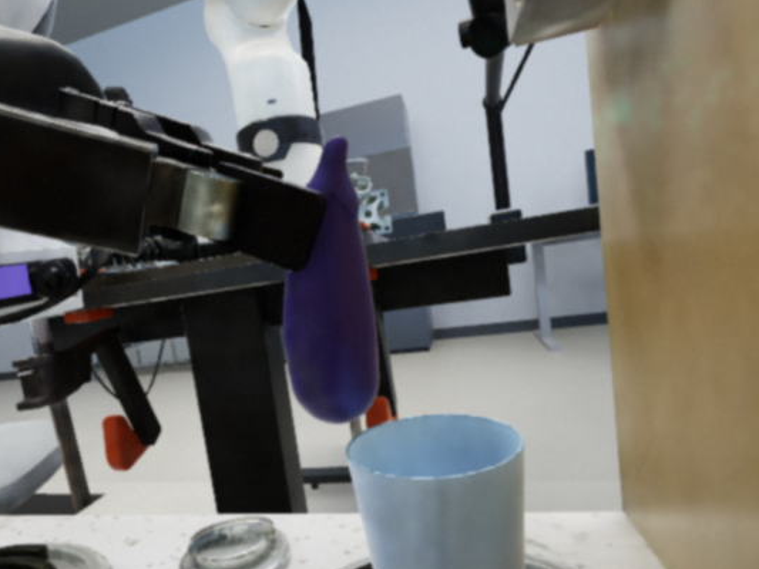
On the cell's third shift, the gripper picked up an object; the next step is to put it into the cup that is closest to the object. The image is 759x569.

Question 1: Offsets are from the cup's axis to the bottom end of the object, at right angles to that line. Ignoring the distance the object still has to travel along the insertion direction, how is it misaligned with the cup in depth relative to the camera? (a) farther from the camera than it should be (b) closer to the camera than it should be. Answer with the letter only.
a

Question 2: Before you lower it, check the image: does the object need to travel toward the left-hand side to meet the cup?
No

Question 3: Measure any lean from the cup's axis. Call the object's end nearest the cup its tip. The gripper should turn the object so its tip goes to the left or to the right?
So the tip goes to the right.

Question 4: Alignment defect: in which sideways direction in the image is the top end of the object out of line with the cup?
Right
